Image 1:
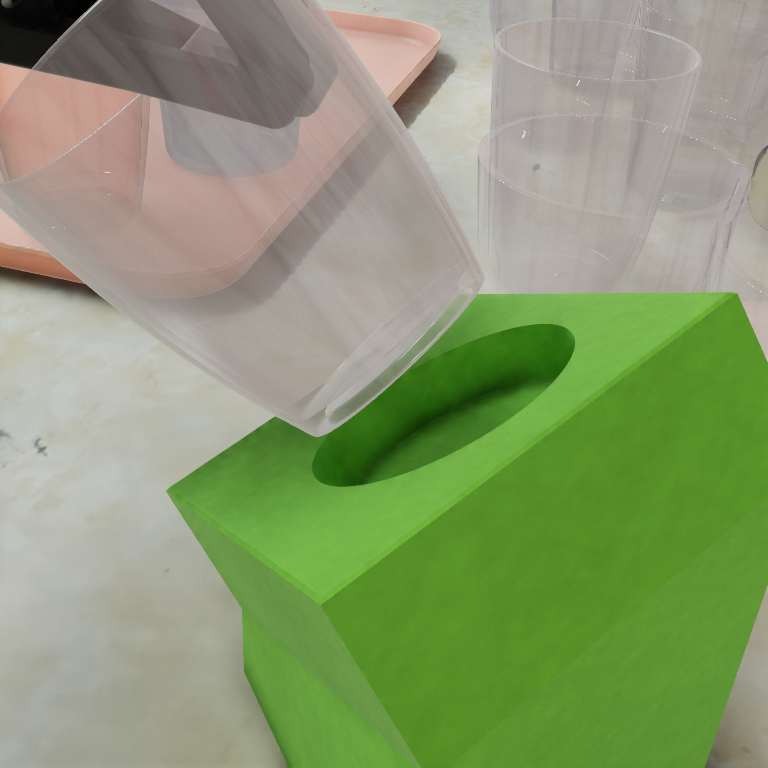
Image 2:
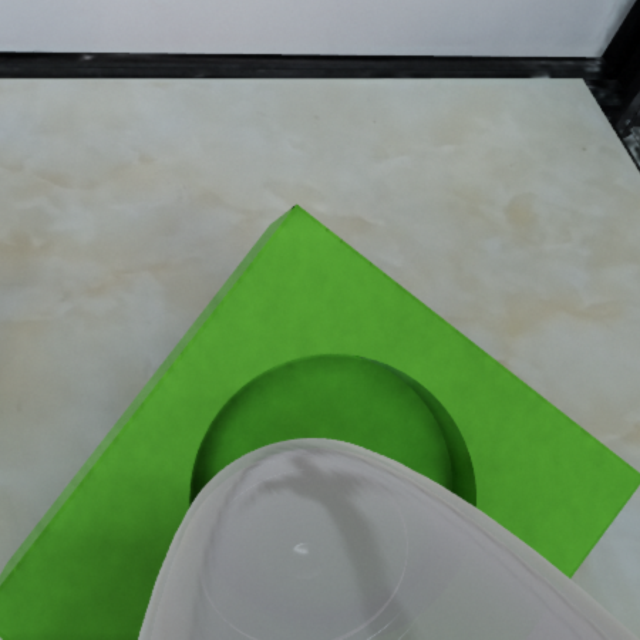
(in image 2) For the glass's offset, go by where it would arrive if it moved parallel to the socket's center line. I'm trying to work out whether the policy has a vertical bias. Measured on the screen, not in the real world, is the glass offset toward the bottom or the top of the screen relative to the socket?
Bottom
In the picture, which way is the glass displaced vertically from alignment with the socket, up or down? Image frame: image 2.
Down
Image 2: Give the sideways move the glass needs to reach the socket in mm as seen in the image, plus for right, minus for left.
+7.9 mm
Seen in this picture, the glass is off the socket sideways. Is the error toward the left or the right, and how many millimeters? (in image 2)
Toward the left, 7.9 mm
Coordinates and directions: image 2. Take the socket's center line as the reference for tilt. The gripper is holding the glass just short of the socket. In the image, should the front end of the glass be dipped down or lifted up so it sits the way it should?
down
